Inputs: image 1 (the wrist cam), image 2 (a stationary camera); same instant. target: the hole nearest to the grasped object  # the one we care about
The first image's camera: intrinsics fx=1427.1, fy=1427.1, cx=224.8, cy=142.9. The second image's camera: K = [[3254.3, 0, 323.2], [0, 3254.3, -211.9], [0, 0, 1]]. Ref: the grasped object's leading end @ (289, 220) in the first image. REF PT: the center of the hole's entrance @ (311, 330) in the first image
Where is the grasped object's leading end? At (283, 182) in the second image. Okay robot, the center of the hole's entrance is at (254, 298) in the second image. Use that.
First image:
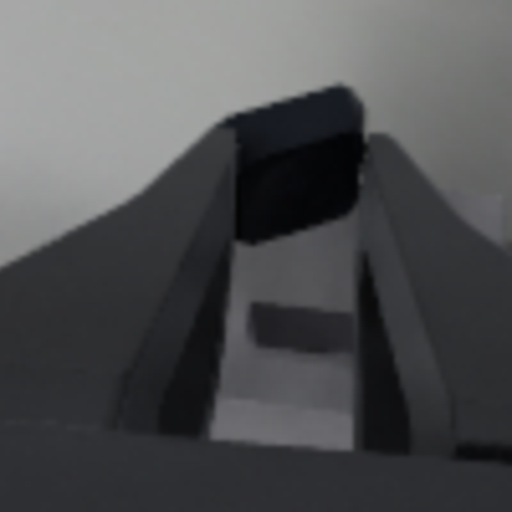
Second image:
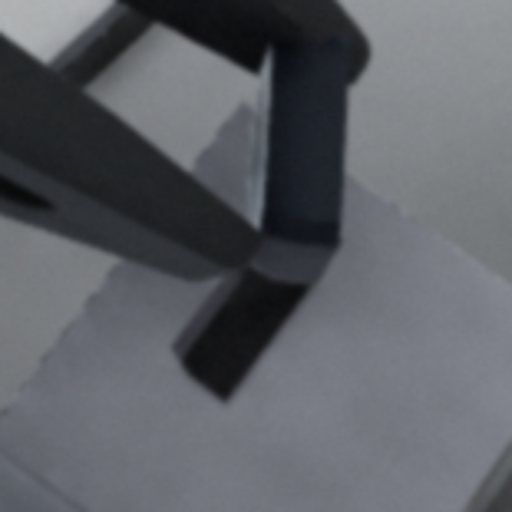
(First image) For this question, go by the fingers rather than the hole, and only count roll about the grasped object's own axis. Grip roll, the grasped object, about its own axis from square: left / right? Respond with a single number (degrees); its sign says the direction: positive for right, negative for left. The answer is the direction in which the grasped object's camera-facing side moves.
27
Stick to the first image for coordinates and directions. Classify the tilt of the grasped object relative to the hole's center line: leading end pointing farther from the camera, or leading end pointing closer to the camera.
Closer
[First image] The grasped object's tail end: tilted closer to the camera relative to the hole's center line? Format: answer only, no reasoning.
No
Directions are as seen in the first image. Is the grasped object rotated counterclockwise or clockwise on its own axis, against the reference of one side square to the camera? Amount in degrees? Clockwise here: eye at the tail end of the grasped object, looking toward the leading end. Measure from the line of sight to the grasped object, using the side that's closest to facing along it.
26° counterclockwise
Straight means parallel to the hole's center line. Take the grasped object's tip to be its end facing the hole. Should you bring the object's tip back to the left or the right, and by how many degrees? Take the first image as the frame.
The right, 5°
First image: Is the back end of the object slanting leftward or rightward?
It slants rightward.
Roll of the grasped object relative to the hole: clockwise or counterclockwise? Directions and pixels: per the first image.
Counterclockwise
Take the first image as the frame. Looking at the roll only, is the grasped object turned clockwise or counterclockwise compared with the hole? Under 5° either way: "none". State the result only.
Counterclockwise
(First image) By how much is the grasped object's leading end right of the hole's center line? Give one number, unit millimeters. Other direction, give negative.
-2
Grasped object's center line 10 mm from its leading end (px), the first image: (292, 167)
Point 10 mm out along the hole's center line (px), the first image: (309, 292)
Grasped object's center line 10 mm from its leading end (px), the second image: (296, 153)
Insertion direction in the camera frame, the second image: [-0.08, 0.44, 0.89]
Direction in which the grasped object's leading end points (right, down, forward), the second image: [-0.11, 0.34, 0.93]
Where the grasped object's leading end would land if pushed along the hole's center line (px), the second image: (262, 280)
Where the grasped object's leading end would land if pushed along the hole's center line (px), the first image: (298, 331)
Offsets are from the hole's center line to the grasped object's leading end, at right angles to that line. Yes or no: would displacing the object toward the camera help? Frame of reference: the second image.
Yes
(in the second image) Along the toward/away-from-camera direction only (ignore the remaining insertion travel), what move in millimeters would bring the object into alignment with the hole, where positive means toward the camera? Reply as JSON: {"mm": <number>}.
{"mm": 2}
